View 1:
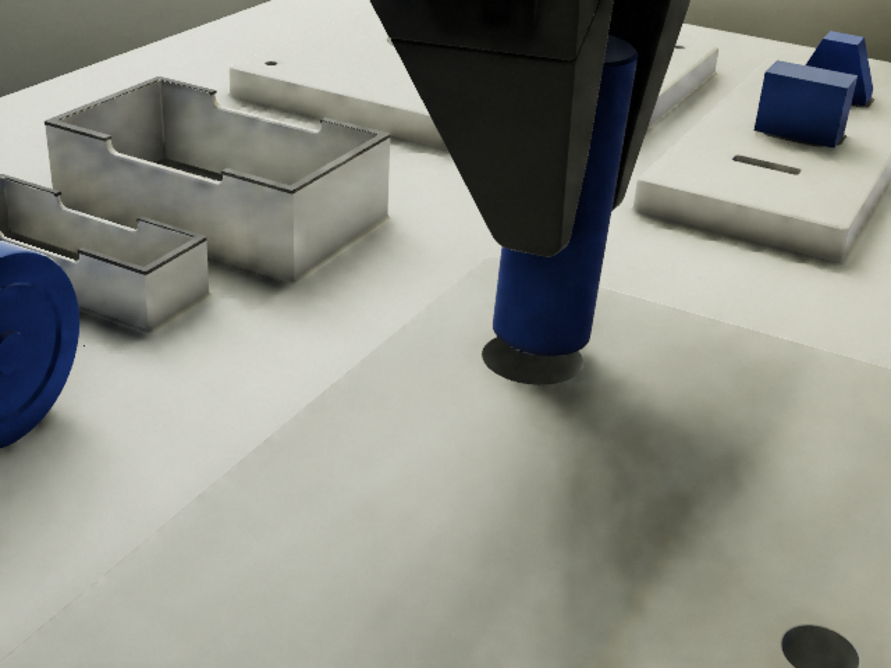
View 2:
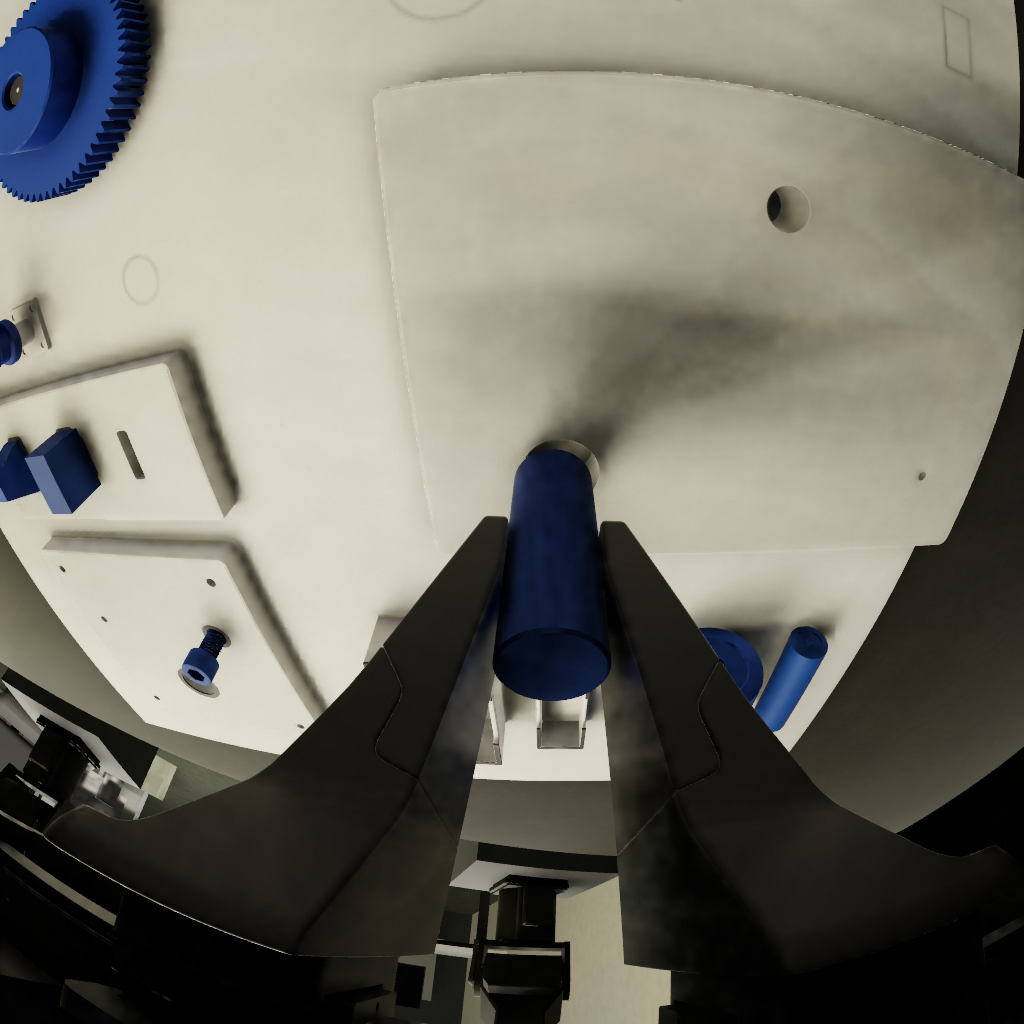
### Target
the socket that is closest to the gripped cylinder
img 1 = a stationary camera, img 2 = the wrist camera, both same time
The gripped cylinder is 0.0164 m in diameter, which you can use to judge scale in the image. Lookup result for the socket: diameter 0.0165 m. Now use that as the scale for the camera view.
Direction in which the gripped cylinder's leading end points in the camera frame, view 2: [0.07, -0.57, 0.82]

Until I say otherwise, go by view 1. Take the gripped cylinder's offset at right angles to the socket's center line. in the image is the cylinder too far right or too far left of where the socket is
too far right

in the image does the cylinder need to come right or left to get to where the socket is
left
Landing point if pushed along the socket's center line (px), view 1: [538, 353]
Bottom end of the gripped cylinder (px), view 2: [552, 482]
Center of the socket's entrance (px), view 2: [560, 473]
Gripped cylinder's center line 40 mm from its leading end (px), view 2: [552, 622]
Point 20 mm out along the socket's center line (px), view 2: [561, 530]
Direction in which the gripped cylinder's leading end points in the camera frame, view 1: [-0.08, 0.85, 0.51]
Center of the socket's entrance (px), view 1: [532, 357]
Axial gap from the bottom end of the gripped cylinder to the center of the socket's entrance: 0.0042 m
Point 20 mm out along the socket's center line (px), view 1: [543, 249]
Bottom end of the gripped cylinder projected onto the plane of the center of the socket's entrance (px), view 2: [552, 472]

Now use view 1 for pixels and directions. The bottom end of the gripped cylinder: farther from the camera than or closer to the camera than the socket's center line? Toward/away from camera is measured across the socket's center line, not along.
Farther

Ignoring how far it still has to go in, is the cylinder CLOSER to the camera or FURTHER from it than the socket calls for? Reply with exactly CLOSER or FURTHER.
FURTHER

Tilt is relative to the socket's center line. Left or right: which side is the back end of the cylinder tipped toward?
Right
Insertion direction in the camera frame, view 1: [-0.05, 0.86, 0.50]
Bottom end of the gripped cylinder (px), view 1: [541, 332]
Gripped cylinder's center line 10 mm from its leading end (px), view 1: [548, 279]

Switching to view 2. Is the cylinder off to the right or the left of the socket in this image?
The left

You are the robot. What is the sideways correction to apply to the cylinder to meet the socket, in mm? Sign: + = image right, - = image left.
+1.7 mm
